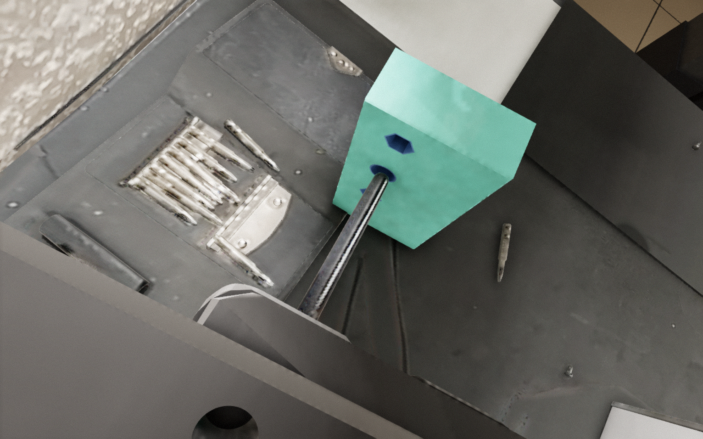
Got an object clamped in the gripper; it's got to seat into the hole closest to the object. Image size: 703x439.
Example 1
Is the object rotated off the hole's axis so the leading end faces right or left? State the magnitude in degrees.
0°
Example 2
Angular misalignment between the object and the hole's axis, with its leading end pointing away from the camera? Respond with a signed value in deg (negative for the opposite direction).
-4
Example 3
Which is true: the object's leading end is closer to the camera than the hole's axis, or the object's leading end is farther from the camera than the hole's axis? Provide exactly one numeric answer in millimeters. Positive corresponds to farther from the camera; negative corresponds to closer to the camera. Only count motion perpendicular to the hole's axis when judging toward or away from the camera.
-4.1
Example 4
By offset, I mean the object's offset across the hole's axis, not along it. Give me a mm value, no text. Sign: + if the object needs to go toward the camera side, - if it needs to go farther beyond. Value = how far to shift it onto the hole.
-4.1
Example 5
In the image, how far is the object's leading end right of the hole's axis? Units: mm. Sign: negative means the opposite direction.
0.5
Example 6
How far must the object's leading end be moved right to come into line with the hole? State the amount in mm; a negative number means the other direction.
-0.5
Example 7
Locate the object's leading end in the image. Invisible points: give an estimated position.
x=384, y=173
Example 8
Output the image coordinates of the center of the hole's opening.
x=382, y=173
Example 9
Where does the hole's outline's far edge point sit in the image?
x=380, y=178
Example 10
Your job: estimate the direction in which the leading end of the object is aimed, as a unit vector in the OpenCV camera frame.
[0.47, -0.85, 0.25]
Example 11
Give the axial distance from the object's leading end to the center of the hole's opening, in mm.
1.8
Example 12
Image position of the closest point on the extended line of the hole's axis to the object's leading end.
x=380, y=177
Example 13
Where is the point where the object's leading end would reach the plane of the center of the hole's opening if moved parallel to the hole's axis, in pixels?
x=386, y=169
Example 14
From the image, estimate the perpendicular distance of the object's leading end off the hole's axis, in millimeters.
4.2
